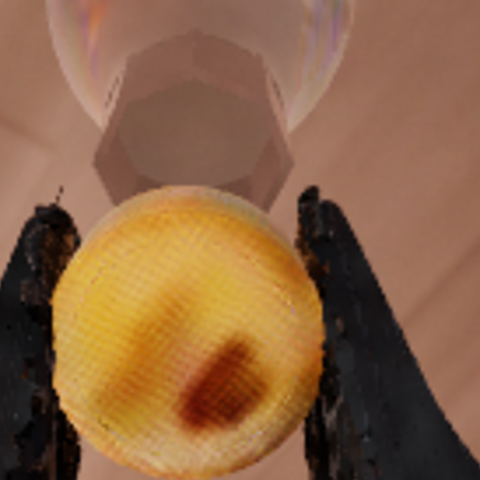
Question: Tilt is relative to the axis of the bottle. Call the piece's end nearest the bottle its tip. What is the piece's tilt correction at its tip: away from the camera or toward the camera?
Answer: The tip needs 19° toward the camera.
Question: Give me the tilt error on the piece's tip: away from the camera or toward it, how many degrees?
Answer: Away from the camera, 19°
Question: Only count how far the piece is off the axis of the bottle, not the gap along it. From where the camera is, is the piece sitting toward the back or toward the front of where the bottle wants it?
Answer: back
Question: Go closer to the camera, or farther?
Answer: Closer.
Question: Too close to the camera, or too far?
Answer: Too far.
